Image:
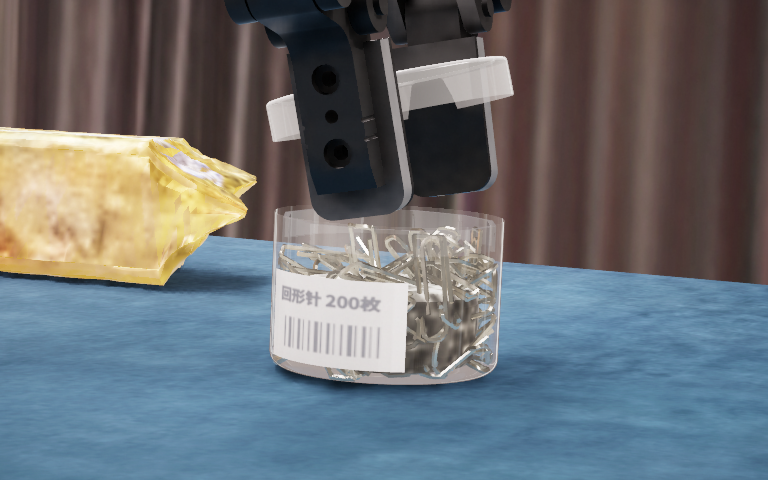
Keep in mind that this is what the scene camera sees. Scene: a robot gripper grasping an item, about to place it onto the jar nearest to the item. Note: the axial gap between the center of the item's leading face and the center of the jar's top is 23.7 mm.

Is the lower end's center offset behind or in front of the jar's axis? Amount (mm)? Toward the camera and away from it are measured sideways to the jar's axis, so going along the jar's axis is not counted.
Can't tell exactly from this view: probably between 7.0 mm in front and 4.0 mm behind. I'd look again from closer, or from another side.
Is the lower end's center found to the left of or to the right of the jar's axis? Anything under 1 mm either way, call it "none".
none
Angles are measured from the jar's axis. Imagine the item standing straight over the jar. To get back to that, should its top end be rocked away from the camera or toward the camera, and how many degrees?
Toward the camera, 4.8 degrees.
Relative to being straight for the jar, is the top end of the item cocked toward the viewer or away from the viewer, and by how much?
Away from the viewer, 4.8°
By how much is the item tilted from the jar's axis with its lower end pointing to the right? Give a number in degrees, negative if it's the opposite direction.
13.5
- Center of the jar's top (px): (389, 218)
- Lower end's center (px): (393, 118)
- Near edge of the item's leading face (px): (391, 113)
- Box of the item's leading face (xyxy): [272, 93, 513, 141]
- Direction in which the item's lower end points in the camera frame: [0.19, 0.98, 0.03]
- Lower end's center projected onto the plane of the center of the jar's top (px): (388, 218)
